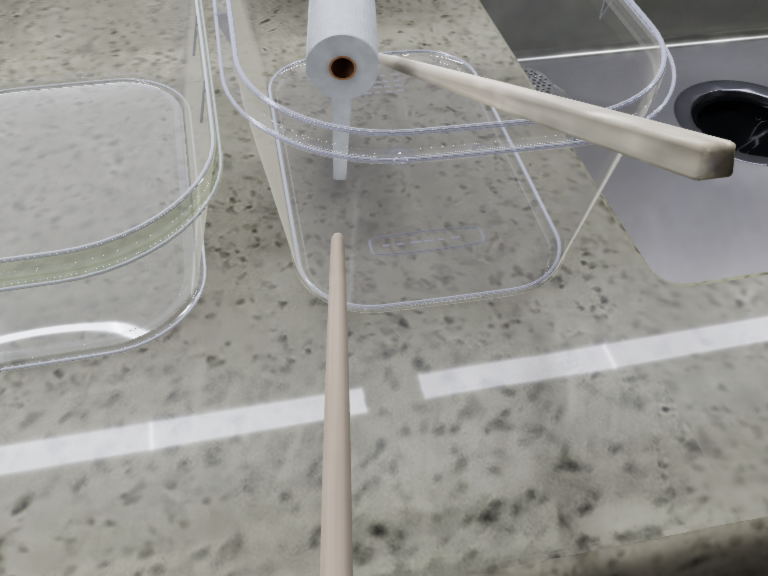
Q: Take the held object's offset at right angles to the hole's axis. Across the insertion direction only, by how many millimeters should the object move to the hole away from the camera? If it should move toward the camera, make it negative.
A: +2.2 mm
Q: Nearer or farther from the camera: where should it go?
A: farther
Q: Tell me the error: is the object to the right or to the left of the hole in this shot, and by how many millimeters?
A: To the left, 1.6 millimeters
